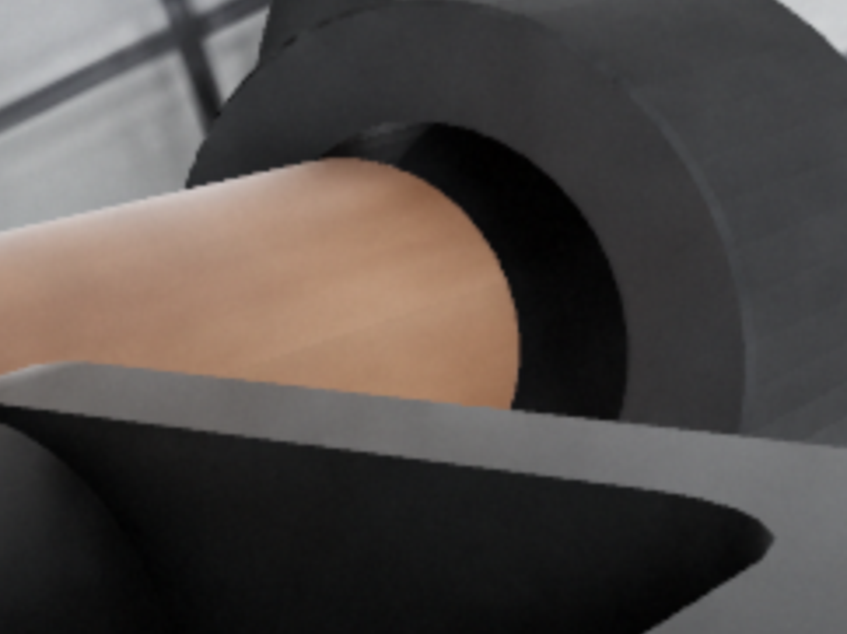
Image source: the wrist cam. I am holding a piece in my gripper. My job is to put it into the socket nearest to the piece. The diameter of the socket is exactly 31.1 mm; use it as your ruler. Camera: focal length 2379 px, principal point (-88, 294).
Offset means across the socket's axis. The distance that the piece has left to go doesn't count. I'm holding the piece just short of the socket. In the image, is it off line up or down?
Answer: up
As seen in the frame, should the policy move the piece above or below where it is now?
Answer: Below
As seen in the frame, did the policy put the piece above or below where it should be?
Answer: Above
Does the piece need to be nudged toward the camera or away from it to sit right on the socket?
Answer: Toward it
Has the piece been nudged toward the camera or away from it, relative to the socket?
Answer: Away from it
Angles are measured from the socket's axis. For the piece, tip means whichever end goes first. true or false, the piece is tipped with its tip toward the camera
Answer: false
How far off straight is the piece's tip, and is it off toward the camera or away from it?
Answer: 3°, away from the camera
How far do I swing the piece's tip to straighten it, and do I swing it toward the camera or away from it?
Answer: 3°, toward the camera
